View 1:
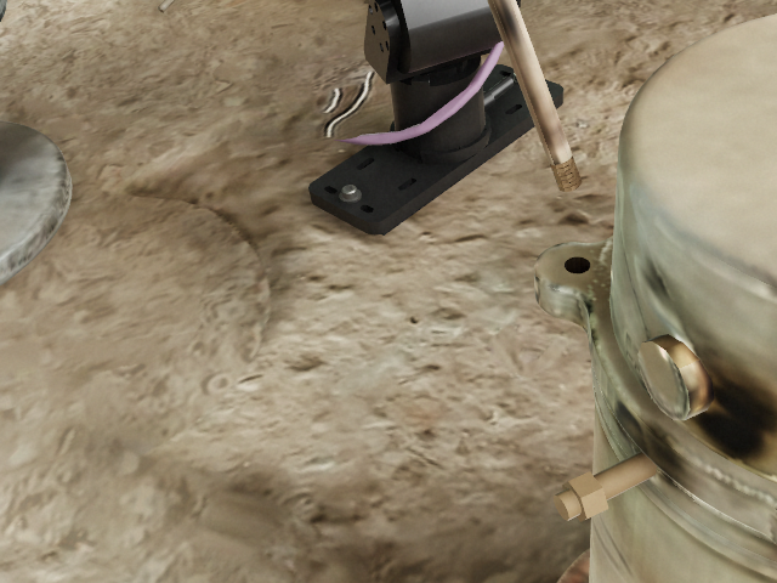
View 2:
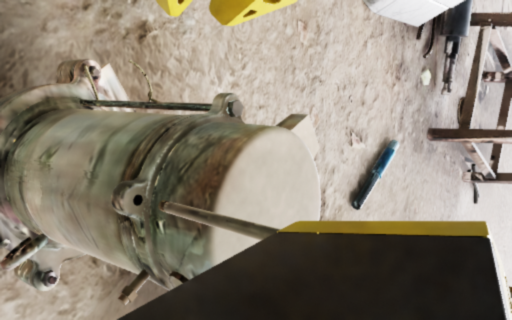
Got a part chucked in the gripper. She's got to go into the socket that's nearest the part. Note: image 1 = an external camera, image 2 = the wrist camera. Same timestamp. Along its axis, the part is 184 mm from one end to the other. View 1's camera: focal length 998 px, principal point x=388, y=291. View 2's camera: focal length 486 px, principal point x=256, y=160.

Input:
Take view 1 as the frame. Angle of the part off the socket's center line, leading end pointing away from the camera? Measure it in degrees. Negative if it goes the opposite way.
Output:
-6
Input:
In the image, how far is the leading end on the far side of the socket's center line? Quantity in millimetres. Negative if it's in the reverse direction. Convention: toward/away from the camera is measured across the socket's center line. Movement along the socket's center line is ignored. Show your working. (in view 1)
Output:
View 1: leading end at x=571, y=186, socket at x=577, y=265
View 2: leading end at x=162, y=205, socket at x=137, y=200
Let g be the gap along the axis, d the offset away from view 1's camera, and s the offset to the right in view 1
s ≈ -1.6 mm
In view 1 it looks 17.1 mm out along the axis: 0.76 g + 0.65 d = 17.1
In view 2 it looks -0.2 mm across the axis (down is positive): -0.94 d - 0.34 s = -0.2
Solving: g = 21.8 mm, d = 0.8 mm
Answer: 0.8
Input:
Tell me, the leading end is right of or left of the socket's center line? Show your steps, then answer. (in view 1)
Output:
Leading end at x=571, y=186, socket at x=577, y=265
Gap along the axis ≈ 21.9 mm
Pushed straight in, it lands at x=570, y=263
Its miss has a component of 6.9 px left
Scale that way ≈ 4.4 px/mm
Offset = 6.9 / 4.4 = 1.6 mm
Answer: Left
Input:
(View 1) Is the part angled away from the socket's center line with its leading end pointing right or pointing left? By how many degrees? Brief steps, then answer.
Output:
Leading end at x=571, y=186
30 mm back along its center line: x=525, y=64
If it were straight, that would be at x=571, y=63
The difference has a component of 46.9 px left
At about 5.07 px/mm, that's 46.9 / 5.07 = 9.3 mm
Its back end leans asin(9.3 / 30) = 18° that way, so its leading end points right
Answer: Right, 18°
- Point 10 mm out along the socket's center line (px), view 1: x=577, y=231
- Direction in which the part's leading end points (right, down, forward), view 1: [0.40, 0.77, 0.50]
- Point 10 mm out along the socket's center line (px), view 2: x=150, y=203
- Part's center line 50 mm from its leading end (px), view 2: x=209, y=218
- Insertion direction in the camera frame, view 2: [-0.77, -0.09, 0.63]
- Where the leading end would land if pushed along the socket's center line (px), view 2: x=135, y=199
